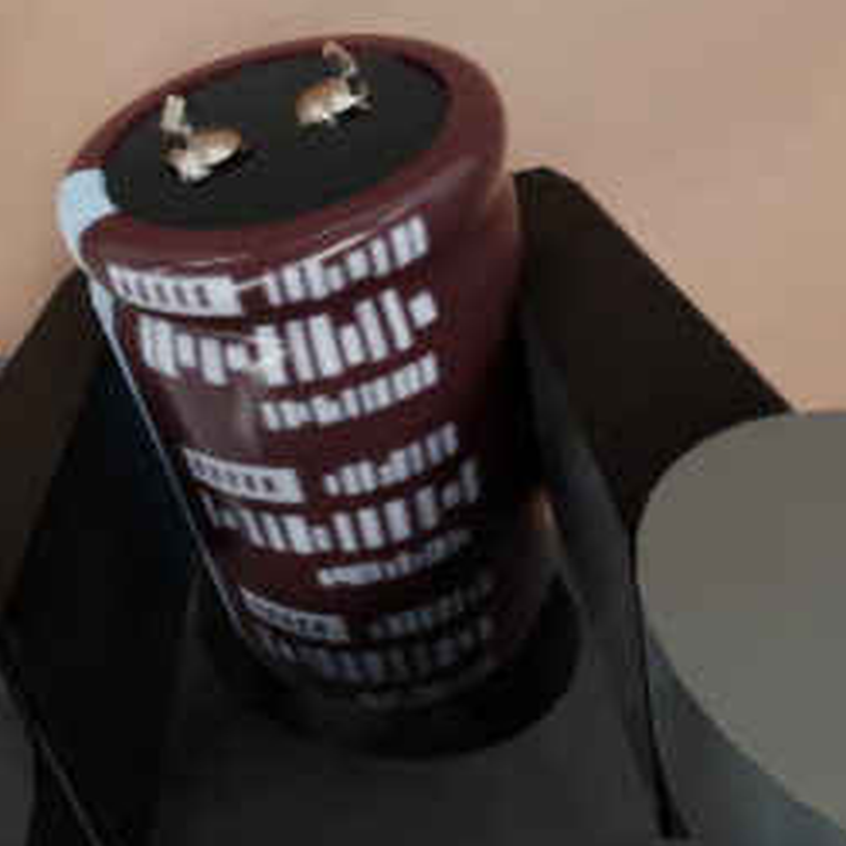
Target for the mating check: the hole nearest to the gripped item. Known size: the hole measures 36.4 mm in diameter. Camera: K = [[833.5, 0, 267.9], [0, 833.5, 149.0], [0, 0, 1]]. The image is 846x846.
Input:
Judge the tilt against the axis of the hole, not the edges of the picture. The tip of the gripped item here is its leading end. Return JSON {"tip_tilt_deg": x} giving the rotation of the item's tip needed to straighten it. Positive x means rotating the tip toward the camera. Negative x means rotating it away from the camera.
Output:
{"tip_tilt_deg": 20}
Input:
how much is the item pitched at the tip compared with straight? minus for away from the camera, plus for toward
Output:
-20°
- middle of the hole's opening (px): (381, 592)
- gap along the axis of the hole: 6 mm
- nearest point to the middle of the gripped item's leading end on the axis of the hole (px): (382, 539)
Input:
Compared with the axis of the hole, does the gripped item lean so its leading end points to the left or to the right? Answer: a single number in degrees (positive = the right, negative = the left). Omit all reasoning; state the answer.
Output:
10
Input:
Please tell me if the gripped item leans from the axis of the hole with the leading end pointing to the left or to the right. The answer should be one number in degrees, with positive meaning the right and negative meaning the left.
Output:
10
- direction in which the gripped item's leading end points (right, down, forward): [0.24, 0.85, 0.47]
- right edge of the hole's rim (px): (576, 610)
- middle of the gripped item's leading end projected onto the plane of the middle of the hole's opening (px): (382, 591)
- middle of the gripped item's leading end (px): (382, 538)
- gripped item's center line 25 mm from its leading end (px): (330, 346)
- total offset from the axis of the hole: 0 mm
